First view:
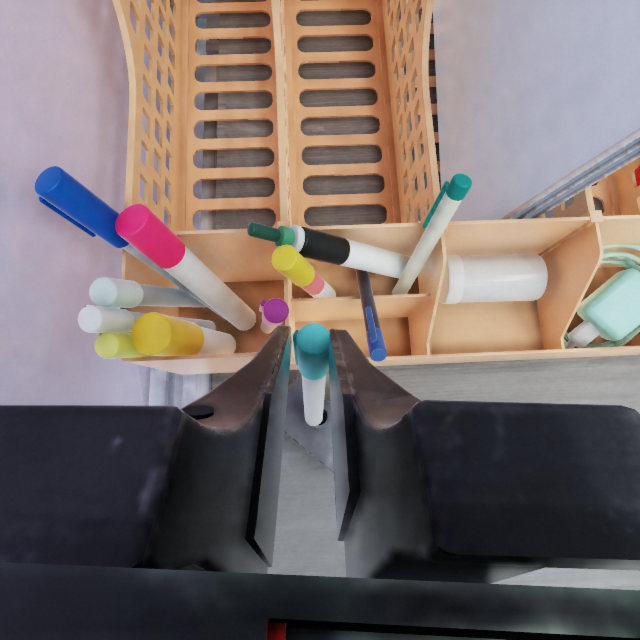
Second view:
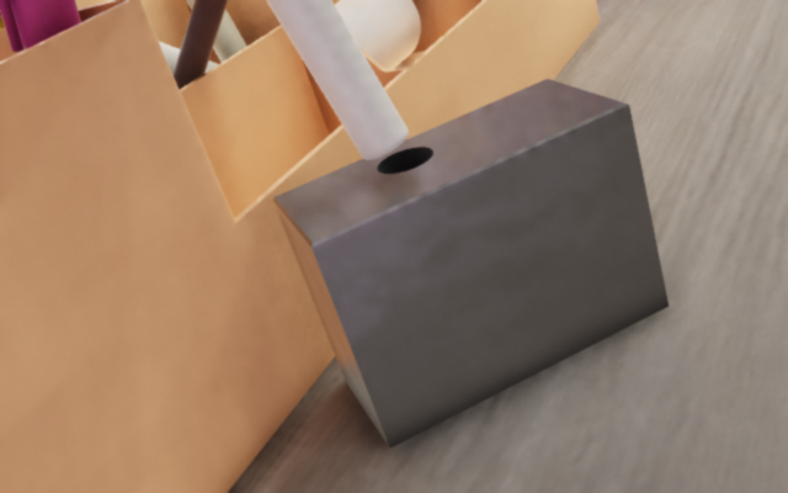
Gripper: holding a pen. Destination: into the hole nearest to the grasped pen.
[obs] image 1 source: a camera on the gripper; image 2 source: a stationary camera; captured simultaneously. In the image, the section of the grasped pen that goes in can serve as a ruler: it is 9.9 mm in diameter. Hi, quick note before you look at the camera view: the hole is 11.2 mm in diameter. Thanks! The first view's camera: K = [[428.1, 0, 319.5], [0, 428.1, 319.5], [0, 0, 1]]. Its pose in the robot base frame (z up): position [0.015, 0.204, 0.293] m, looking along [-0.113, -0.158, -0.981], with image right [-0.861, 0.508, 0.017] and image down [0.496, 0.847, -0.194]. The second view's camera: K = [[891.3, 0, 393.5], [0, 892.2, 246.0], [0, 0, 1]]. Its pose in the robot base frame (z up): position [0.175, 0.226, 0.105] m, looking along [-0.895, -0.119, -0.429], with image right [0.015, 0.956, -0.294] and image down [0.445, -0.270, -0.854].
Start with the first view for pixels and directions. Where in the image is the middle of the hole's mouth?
(319, 418)
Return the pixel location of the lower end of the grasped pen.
(313, 417)
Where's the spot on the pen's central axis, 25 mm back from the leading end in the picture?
(313, 405)
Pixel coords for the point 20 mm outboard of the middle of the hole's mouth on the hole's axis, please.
(320, 419)
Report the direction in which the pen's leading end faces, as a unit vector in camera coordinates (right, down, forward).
[-0.01, 0.45, 0.89]
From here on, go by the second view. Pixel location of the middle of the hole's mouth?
(405, 160)
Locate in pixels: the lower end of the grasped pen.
(388, 148)
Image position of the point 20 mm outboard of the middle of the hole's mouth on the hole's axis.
(373, 61)
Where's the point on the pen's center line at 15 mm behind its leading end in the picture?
(346, 78)
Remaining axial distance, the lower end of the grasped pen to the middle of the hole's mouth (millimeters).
4.2 mm
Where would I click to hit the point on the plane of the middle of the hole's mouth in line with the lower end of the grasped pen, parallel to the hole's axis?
(394, 168)
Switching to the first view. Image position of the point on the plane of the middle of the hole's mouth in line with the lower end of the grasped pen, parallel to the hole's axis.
(313, 417)
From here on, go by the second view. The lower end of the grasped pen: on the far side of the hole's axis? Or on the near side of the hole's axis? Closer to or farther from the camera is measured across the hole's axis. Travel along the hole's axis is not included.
Near side
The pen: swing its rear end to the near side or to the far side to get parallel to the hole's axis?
Near side
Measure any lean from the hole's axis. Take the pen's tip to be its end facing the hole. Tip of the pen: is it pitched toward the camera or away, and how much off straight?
Toward, 9.2°
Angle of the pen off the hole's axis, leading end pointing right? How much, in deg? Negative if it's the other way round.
+12.8
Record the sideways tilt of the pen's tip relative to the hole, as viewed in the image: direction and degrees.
Right, 12.8°
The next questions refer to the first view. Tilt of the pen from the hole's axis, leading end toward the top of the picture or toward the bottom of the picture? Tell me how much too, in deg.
15.7° down
